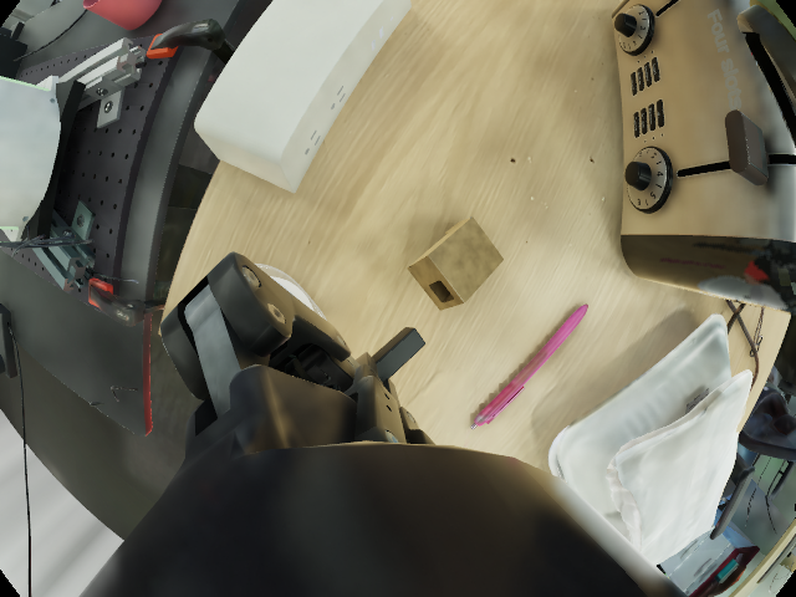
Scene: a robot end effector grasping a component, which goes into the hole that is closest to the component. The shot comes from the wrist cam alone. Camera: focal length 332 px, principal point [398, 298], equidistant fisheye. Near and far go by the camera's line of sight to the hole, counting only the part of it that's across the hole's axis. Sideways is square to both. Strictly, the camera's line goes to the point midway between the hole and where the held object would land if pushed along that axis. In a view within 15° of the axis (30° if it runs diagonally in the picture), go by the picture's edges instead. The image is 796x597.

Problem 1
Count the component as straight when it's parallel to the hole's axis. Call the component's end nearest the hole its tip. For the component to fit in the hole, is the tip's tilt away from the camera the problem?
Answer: No
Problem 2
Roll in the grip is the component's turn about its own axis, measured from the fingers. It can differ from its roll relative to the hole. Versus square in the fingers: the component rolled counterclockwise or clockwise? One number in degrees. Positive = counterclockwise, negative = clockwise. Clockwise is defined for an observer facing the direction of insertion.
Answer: -7
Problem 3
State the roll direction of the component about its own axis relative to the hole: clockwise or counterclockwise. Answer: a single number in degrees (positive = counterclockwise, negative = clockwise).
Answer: -8
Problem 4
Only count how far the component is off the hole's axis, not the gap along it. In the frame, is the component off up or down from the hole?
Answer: down
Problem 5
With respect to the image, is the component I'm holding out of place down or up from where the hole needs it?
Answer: down
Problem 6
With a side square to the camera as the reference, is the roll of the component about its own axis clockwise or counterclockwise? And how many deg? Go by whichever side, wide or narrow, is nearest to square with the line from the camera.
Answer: Clockwise, 22°
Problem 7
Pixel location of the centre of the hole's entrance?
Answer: [441, 292]
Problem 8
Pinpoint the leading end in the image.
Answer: [416, 334]
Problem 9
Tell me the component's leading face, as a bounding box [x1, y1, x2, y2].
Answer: [405, 325, 427, 343]
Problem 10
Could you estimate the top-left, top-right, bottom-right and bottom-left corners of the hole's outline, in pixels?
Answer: [428, 285], [440, 279], [454, 299], [442, 303]
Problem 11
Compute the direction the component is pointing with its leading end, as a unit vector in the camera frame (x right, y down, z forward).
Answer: [0.71, -0.60, 0.35]
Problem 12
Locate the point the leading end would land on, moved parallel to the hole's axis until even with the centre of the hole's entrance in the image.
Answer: [449, 300]
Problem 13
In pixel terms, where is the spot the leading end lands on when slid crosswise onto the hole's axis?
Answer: [407, 325]
